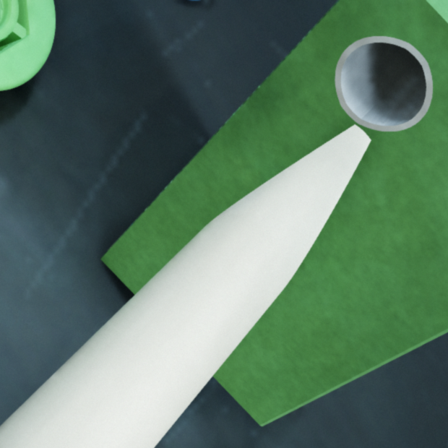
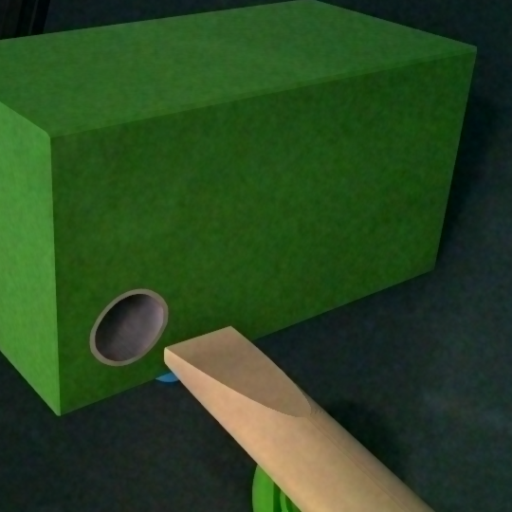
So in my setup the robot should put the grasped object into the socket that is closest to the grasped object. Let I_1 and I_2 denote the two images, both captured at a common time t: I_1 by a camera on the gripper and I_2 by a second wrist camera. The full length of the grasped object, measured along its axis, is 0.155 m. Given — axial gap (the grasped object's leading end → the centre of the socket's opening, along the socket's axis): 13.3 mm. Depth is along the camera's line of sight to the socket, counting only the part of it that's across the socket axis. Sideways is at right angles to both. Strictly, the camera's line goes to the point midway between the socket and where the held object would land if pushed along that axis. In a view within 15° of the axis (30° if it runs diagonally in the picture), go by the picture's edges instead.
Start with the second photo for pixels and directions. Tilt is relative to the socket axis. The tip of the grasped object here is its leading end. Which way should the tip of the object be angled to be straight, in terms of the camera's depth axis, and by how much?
Toward the camera, 4°
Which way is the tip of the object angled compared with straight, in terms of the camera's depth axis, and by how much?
Away from the camera, 4°
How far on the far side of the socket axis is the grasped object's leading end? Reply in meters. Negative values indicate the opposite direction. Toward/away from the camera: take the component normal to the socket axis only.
+0.001
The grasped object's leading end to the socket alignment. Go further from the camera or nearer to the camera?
Nearer
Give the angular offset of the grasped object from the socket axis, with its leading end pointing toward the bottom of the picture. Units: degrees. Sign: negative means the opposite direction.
-4
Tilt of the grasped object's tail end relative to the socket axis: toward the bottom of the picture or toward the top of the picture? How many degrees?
Down, 4 degrees
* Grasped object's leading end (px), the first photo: [336, 157]
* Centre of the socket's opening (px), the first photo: [382, 85]
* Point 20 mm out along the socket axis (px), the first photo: [321, 148]
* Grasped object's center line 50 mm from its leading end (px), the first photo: [153, 357]
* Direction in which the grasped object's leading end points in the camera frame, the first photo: [0.53, -0.50, 0.68]
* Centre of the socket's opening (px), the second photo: [130, 327]
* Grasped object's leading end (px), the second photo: [196, 342]
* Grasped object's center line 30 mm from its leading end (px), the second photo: [305, 451]
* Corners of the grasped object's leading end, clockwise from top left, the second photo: [162, 345], [230, 323], [229, 340], [162, 362]
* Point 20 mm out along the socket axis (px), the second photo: [196, 386]
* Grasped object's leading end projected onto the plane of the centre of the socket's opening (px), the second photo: [152, 306]
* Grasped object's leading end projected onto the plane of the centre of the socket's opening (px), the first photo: [374, 116]
